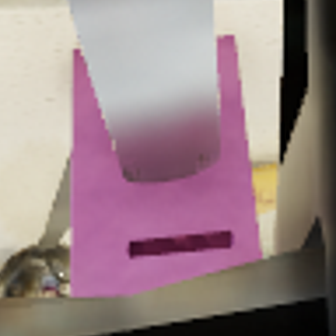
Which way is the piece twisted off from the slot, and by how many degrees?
Counterclockwise, 5.7°
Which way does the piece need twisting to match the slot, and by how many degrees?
Clockwise, 5.7°
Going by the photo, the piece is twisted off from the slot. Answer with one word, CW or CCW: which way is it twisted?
CCW
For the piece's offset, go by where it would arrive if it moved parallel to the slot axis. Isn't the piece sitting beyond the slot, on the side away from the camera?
Yes
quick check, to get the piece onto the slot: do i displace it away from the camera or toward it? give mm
toward the camera, 13.0 mm
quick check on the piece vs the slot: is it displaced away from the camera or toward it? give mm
away from the camera, 13.0 mm
